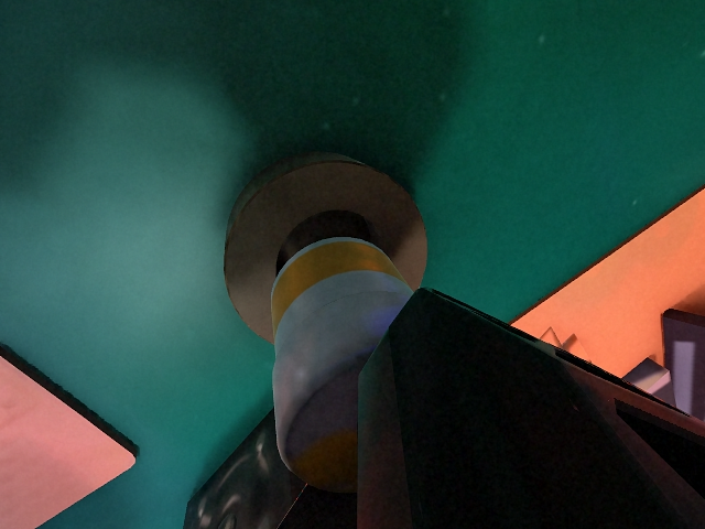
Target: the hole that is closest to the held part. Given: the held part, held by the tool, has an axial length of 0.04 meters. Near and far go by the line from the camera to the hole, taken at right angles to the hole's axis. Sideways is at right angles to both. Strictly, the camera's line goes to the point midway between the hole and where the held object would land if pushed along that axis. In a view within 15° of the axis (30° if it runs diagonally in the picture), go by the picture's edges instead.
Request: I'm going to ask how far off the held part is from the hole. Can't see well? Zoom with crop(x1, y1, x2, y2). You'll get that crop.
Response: crop(200, 140, 450, 390)
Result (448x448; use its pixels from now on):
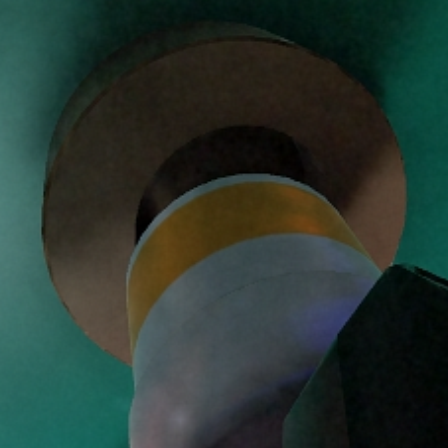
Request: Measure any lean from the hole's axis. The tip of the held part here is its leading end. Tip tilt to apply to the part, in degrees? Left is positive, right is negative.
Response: +5°
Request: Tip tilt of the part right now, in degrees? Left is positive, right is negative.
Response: -5°
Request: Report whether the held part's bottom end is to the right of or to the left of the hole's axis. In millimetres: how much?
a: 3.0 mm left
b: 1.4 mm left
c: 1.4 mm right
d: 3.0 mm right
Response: a
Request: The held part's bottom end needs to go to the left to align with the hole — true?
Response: no
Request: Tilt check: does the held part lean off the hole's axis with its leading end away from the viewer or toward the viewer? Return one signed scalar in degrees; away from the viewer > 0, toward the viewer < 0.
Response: -5
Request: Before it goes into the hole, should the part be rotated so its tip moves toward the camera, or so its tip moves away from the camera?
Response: It should be rotated so its tip moves away from the camera.
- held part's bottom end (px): [240, 274]
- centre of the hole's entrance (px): [238, 228]
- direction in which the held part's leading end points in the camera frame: [-0.24, -0.48, 0.84]
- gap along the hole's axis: 14.8 mm
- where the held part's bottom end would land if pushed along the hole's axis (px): [218, 232]
